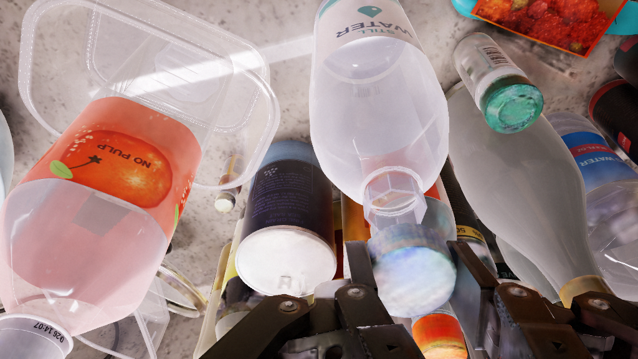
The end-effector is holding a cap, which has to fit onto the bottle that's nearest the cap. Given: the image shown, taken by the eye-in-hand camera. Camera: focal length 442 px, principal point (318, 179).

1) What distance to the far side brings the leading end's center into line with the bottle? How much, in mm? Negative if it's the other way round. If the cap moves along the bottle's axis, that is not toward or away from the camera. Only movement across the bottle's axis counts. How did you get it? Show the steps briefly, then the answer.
Leading end at (403, 259), bottle at (395, 212)
Gap along the axis ≈ 33.1 mm
Pushed straight on, it lands at (392, 202)
Its miss has a component of 10.7 px to the near side
Scale that way ≈ 1.71 px/mm
Offset = 10.7 / 1.71 = 6.3 mm
So: 6.3
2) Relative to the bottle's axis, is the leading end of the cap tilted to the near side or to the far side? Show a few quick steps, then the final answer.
Leading end at (403, 259)
10 mm back along its center line: (408, 276)
If it were straight, that would be at (408, 280)
The difference has a component of 3.1 px to the near side
At about 1.84 px/mm, that's 3.1 / 1.84 = 1.7 mm
Its rear end leans asin(1.7 / 10) = 10° that way, so its leading end points to the far side
So: far side
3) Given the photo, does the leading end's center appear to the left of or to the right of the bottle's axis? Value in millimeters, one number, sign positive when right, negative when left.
-0.3
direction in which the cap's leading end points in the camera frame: [0.00, -0.46, 0.89]
